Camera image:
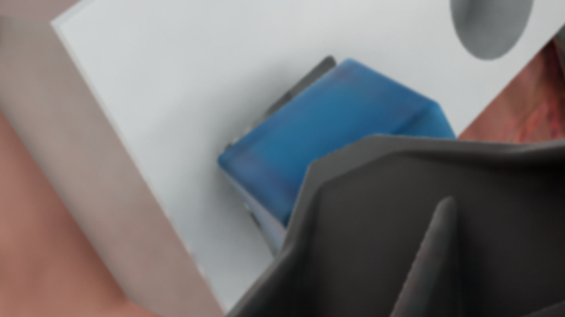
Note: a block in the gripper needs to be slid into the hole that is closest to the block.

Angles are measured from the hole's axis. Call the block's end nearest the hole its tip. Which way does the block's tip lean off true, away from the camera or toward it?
Away
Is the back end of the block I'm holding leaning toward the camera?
Yes.
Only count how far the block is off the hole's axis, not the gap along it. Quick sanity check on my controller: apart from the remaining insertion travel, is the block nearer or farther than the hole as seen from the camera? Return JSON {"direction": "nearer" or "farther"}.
{"direction": "nearer"}
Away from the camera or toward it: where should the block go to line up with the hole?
Away from it
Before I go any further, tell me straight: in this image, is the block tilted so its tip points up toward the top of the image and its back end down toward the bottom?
Yes
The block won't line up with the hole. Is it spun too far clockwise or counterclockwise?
It's spun 6.0° too far counterclockwise.
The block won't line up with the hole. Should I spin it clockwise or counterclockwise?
Spin it 6.0° clockwise.
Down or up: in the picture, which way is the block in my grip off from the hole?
up
